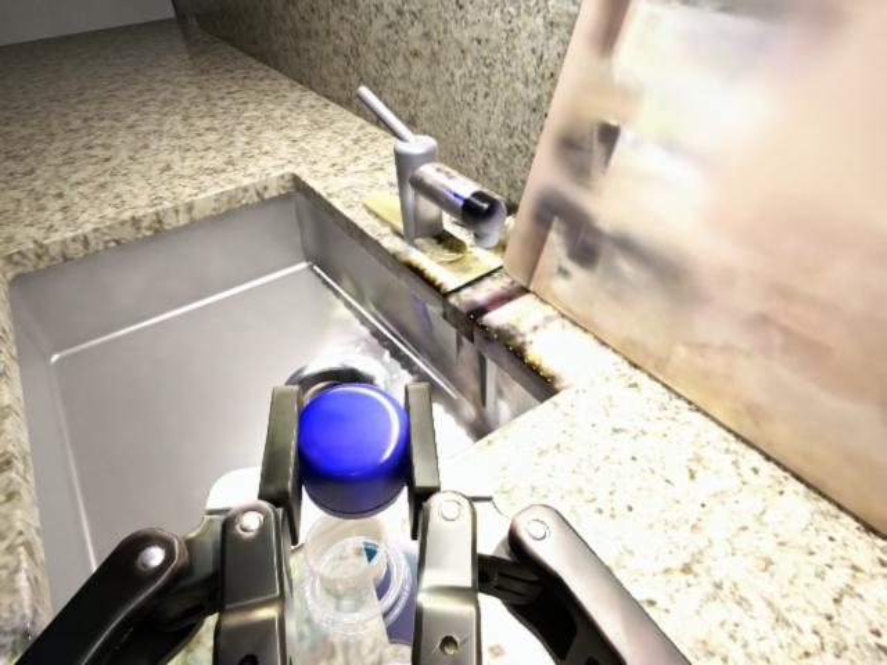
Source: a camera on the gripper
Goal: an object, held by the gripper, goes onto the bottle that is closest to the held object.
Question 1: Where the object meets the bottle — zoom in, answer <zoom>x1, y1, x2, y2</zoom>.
<zoom>210, 335, 540, 665</zoom>
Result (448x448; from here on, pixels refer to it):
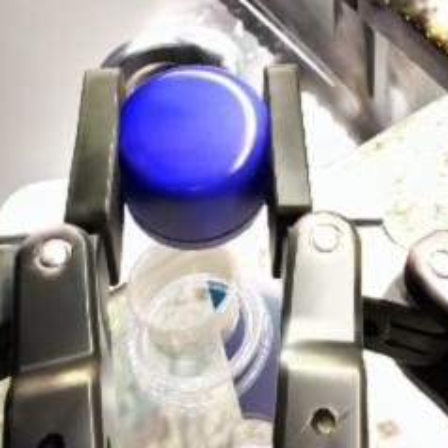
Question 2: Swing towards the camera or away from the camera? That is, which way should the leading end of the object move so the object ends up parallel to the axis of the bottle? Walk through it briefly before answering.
If it were straight, the object would be seen about 38° from end-on
It's seen about 29° from end-on
Its rear end leans 38 - 29 = 9° towards the camera, so its leading end points away from the camera
Answer: Towards
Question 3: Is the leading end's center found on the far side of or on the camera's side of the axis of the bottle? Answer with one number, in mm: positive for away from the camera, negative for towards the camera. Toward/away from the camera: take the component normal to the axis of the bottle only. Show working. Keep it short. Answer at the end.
Leading end at (198, 181), bottle at (182, 279)
Gap along the axis ≈ 24.3 mm
Pushed straight on, it lands at (213, 246)
Its miss has a component of 22.2 px away from the camera
Scale that way ≈ 3.81 px/mm
Offset = 22.2 / 3.81 = 5.8 mm
Answer: 5.8
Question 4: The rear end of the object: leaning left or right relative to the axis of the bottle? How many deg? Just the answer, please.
3 deg right
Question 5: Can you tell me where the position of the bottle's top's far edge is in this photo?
(171, 233)
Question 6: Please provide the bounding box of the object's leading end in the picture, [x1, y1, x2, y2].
[124, 120, 270, 251]
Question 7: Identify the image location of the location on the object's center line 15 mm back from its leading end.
(194, 144)
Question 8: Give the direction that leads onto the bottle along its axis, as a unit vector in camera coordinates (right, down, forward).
[0.05, 0.77, 0.64]
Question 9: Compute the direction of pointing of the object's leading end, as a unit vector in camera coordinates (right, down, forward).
[-0.06, 0.67, 0.74]
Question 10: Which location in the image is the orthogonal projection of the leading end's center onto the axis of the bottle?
(163, 216)
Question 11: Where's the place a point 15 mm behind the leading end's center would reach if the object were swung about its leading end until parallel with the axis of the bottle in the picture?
(187, 135)
